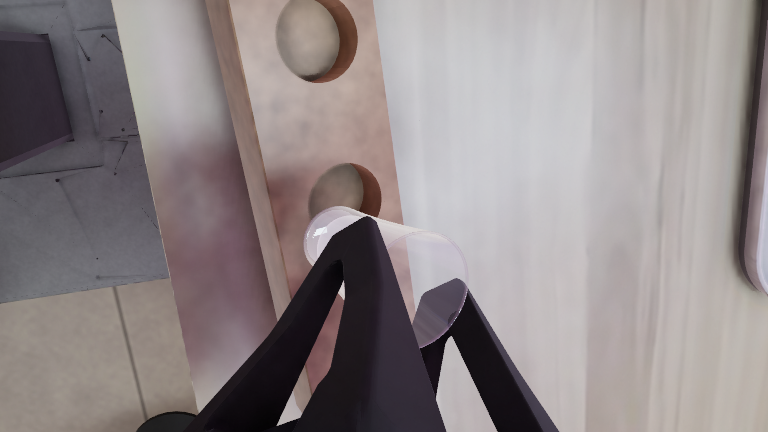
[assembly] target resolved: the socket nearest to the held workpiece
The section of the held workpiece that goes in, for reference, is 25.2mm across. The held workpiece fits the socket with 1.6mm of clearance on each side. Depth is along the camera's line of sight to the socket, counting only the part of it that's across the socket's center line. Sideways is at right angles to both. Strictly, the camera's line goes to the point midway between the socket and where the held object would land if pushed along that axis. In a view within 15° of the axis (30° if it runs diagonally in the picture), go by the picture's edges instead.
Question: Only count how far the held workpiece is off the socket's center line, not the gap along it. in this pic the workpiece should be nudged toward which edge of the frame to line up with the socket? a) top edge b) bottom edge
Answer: a
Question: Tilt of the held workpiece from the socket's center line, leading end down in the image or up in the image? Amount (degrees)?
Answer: Up, 1°
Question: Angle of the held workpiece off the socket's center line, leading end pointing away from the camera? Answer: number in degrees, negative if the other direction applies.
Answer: -1
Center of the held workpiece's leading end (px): [334, 238]
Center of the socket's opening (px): [346, 203]
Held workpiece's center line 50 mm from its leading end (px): [409, 287]
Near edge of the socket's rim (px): [313, 184]
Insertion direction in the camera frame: [-0.47, -0.22, 0.85]
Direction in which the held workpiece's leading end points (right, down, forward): [-0.48, -0.23, 0.85]
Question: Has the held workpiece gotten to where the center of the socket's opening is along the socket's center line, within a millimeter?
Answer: No
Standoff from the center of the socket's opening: 4.7 mm
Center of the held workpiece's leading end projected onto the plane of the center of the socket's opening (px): [329, 235]
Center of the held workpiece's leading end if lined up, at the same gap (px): [351, 205]
